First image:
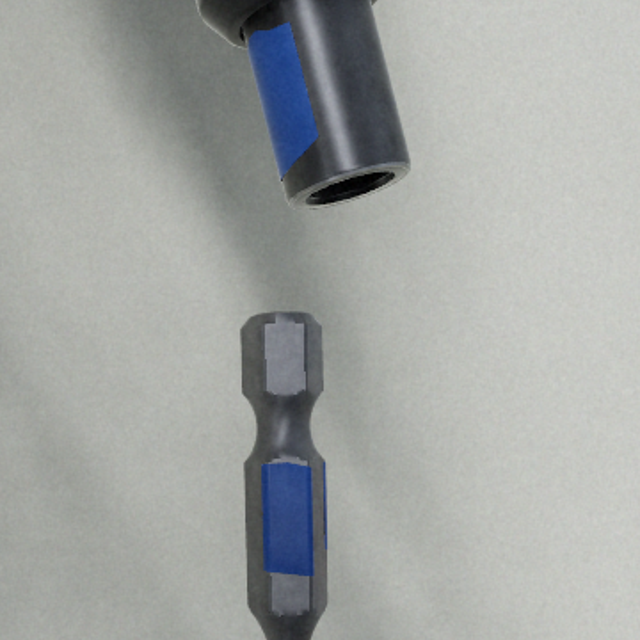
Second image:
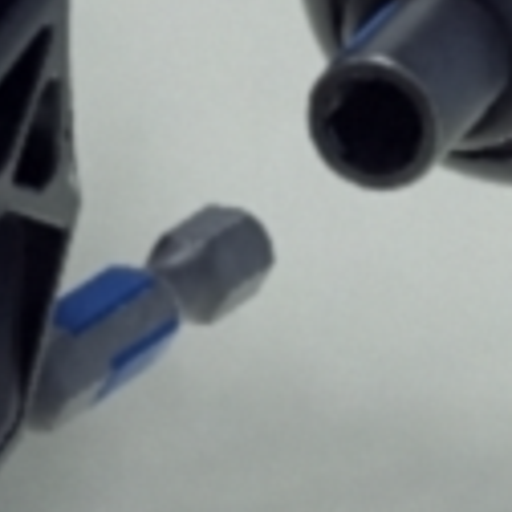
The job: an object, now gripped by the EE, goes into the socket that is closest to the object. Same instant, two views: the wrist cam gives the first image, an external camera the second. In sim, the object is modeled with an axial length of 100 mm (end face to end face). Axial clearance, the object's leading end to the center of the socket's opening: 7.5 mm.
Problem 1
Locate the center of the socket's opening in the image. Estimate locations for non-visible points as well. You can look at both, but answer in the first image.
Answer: [349, 188]

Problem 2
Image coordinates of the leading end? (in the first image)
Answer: [280, 314]

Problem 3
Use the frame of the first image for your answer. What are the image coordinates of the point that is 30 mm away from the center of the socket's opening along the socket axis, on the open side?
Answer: [440, 547]

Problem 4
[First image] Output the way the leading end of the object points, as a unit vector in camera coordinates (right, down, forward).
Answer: [-0.03, -1.00, -0.08]

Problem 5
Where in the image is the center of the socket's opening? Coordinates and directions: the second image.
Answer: [373, 126]

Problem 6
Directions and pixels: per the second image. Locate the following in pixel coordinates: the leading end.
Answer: [241, 243]

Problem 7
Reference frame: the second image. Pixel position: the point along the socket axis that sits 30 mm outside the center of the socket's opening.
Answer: [220, 289]

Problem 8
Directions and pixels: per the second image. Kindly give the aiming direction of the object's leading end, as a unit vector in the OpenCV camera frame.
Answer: [0.48, -0.36, 0.80]

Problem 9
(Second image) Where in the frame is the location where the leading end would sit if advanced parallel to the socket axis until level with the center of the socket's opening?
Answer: [278, 203]

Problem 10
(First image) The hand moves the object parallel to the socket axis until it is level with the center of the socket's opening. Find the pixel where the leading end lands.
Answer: [259, 229]

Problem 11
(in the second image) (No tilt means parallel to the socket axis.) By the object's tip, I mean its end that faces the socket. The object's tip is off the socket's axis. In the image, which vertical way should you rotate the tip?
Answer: Down

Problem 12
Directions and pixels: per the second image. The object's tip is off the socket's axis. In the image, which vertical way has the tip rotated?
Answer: Up

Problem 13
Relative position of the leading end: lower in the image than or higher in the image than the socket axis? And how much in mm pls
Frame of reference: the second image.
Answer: 6.7 mm lower

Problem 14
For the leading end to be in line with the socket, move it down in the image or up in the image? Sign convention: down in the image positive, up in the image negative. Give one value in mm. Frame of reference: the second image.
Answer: -6.7

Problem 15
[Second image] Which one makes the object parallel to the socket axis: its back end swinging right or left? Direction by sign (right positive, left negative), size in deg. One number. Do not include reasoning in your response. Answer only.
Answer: 13

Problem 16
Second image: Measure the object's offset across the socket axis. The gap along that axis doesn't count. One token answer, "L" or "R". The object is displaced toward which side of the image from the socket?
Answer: L

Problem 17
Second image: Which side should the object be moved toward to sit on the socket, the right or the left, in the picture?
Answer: right

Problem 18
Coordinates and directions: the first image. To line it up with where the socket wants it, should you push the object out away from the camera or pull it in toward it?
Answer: Pull in

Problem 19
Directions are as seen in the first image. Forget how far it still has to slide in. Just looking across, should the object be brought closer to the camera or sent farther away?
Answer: closer
